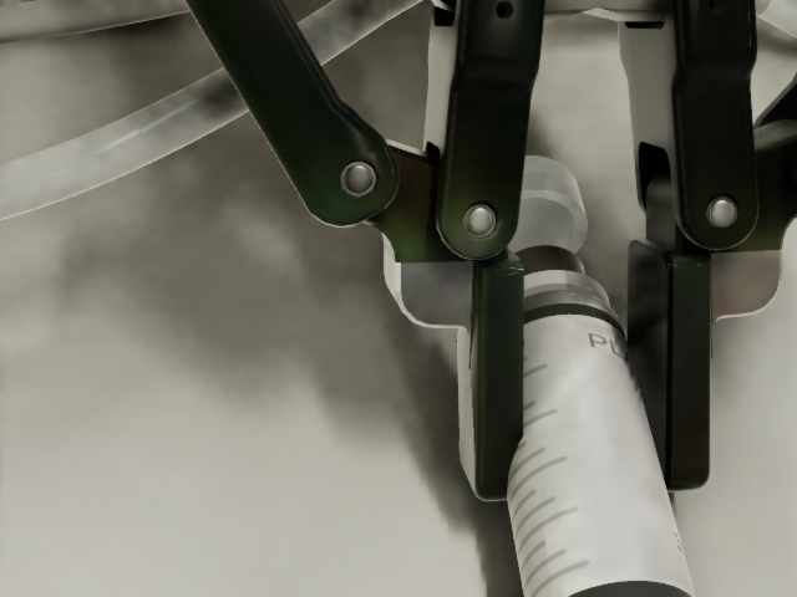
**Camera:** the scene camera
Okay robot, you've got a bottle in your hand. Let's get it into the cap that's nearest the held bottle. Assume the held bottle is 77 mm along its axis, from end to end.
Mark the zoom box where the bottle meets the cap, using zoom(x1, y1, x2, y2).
zoom(300, 147, 750, 597)
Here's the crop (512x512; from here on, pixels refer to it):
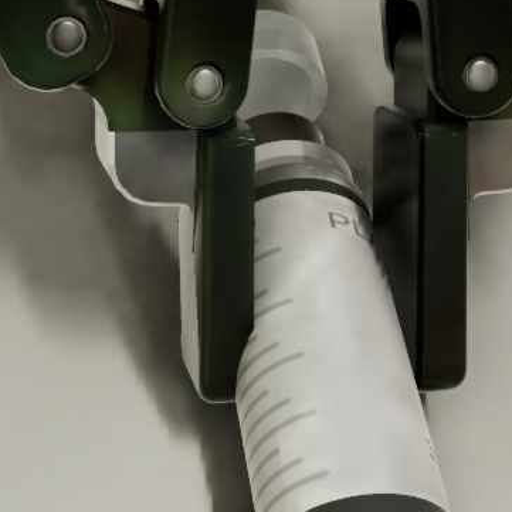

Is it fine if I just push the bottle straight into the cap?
Yes. It's lined up and straight, so push it straight in.

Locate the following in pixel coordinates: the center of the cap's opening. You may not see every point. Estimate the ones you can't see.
(259, 99)

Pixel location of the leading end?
(270, 148)

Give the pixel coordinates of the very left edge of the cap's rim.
(204, 111)

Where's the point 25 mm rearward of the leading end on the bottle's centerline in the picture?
(297, 270)

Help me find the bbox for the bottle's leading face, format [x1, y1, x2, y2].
[217, 110, 323, 184]

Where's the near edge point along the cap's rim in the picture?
(250, 59)

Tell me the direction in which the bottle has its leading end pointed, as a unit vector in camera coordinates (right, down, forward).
[-0.09, -0.72, 0.69]

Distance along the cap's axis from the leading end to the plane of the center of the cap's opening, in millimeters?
11 mm

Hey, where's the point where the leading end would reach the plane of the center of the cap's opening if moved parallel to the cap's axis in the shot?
(260, 99)

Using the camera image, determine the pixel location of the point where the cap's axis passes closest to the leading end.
(269, 148)

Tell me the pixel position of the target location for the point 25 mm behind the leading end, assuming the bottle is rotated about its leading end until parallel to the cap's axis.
(297, 271)
